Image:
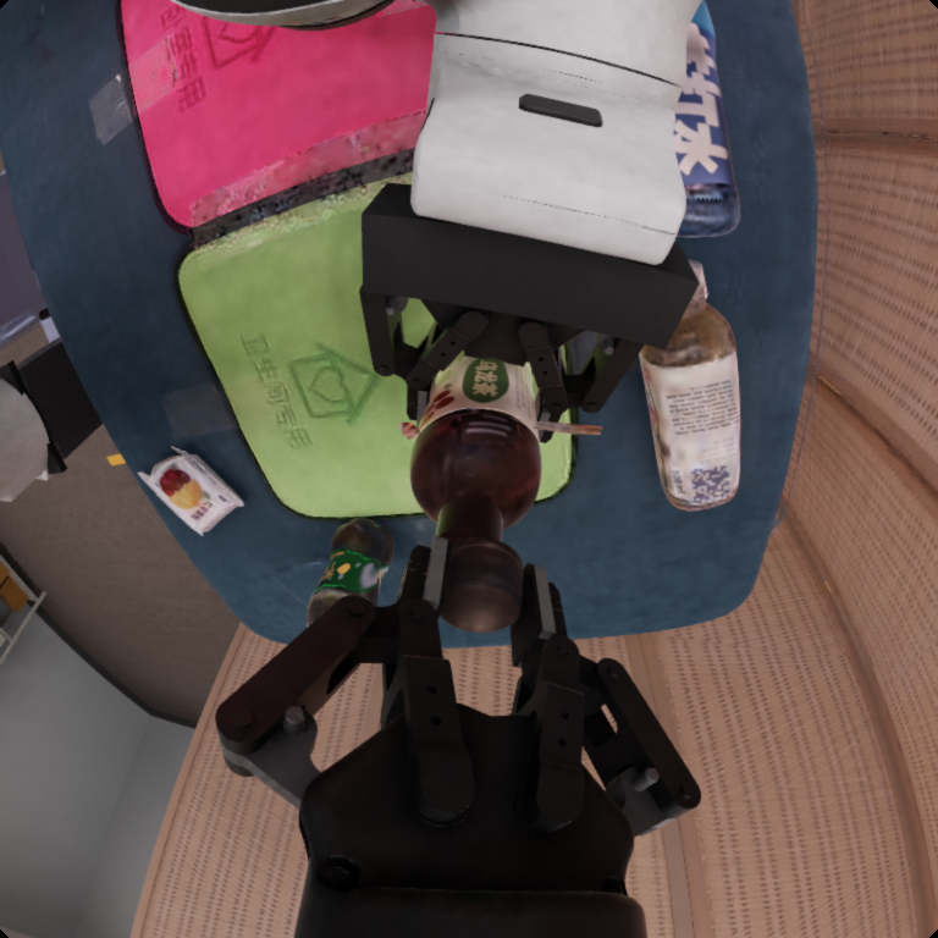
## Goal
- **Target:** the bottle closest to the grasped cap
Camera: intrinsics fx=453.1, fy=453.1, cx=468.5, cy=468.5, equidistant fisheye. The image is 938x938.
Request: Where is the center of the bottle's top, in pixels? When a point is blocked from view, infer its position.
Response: [467, 553]
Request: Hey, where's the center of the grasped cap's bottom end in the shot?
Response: [482, 565]
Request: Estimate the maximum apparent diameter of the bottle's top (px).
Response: 69
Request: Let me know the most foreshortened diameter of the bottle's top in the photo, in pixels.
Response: 46
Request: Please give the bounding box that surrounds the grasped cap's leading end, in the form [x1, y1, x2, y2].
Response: [441, 536, 523, 590]
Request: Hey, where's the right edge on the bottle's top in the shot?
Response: [501, 556]
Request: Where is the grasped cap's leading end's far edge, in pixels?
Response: [479, 590]
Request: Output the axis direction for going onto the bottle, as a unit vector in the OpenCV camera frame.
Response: [0.08, -0.60, 0.80]
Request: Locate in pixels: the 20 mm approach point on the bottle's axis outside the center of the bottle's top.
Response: [462, 592]
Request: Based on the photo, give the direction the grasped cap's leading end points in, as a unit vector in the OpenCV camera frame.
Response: [0.09, -0.60, 0.80]
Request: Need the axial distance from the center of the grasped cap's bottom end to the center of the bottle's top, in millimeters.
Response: 3.7
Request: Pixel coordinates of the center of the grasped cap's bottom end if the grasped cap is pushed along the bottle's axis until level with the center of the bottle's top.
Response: [482, 558]
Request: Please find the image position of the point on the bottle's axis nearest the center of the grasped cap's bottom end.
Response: [466, 559]
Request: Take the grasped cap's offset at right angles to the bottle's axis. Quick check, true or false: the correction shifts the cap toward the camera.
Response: True
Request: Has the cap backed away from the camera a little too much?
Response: Yes
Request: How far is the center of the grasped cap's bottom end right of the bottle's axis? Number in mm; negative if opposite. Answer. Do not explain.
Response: 6.5
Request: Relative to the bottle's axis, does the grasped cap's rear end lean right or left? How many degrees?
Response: 0.9 deg left
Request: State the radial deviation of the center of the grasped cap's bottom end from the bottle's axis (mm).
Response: 6.9
